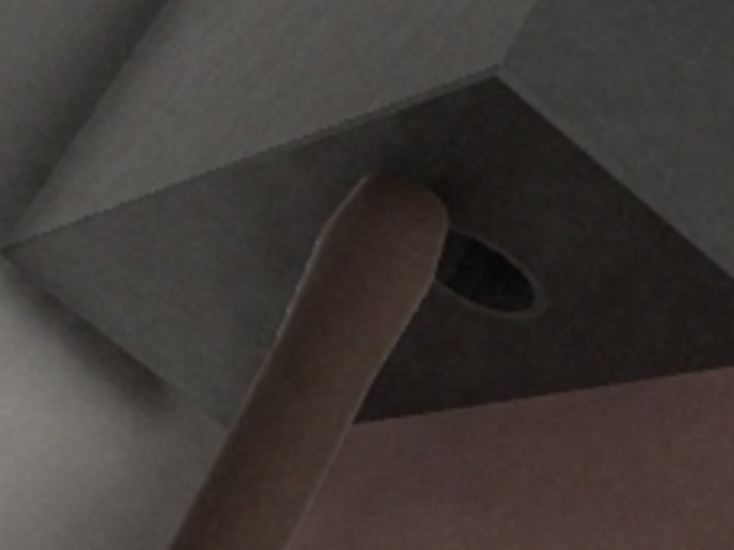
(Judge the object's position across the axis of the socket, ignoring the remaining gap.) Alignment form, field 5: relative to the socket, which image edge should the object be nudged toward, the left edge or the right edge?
Right edge
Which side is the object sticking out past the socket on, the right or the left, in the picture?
left
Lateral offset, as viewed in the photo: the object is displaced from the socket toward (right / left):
Left
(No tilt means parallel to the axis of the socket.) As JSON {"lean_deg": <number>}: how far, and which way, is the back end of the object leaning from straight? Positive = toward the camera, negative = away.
{"lean_deg": 10}
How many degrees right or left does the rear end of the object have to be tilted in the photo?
2° left.
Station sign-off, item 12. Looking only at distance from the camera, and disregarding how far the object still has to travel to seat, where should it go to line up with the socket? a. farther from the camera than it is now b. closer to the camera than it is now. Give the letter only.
a
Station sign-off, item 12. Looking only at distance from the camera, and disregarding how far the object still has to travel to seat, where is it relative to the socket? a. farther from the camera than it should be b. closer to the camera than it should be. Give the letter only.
b
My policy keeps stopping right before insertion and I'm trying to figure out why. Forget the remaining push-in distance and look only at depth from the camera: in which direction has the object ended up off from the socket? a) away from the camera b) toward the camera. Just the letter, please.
b
